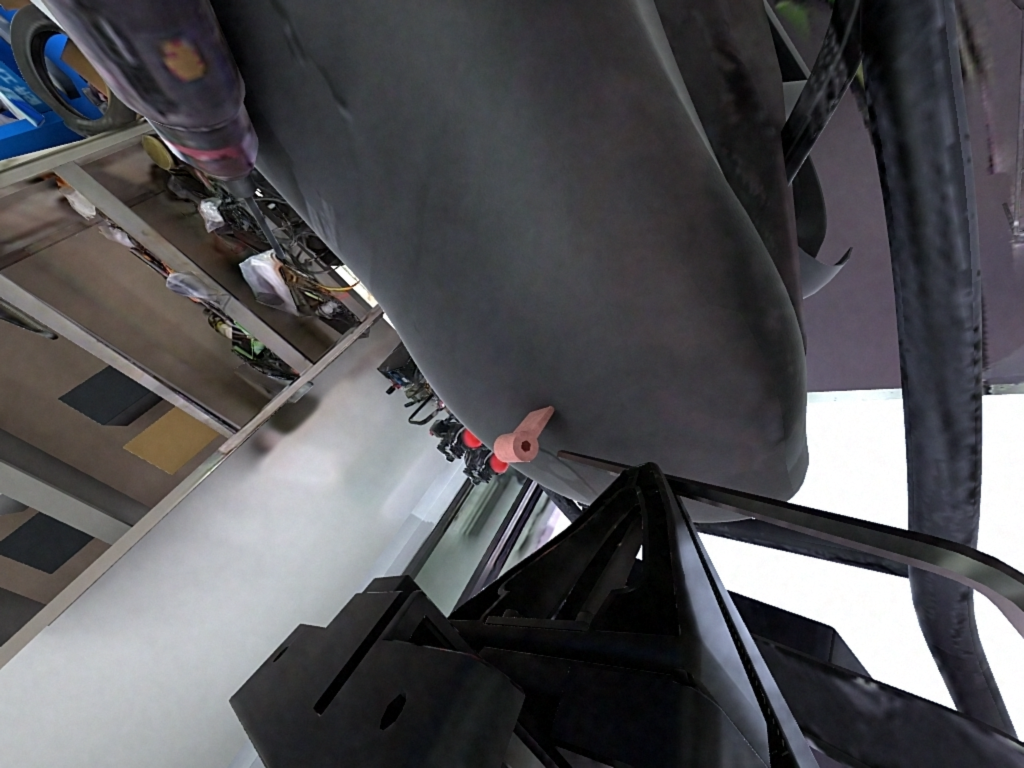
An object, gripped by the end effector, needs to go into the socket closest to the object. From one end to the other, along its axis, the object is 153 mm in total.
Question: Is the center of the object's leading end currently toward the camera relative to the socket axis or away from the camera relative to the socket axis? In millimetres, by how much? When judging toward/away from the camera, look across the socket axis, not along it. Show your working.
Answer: Leading end at [561, 454], socket at [525, 446]
Gap along the axis ≈ 1.7 mm
Pushed straight in, it lands at [559, 454]
Its miss has a component of 32.4 px away from the camera
Scale that way ≈ 1.47 px/mm
Offset = 32.4 / 1.47 = 22.0 mm
Answer: Away, 22.0 mm
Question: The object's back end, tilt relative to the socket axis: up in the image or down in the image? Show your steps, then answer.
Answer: Leading end at [561, 454]
50 mm back along its center line: [608, 467]
If it were straight, that would be at [629, 451]
The difference has a component of 14.2 px down in the image
At about 2.36 px/mm, that's 14.2 / 2.36 = 6.0 mm
Its back end leans asin(6.0 / 50) = 7° that way, so its leading end points up in the image
Answer: Down
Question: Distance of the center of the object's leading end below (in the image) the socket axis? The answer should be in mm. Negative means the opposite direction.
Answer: 5.9
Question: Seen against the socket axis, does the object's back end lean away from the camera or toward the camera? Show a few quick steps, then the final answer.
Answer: Leading end at [561, 454]
50 mm back along its center line: [608, 467]
If it were straight, that would be at [629, 451]
The difference has a component of 19.3 px toward the camera
At about 1.64 px/mm, that's 19.3 / 1.64 = 11.8 mm
Its back end leans asin(11.8 / 50) = 14° that way, so its leading end points away from the camera
Answer: Toward
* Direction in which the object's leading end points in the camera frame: [-0.27, 0.09, 0.96]
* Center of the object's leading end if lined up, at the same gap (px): [527, 446]
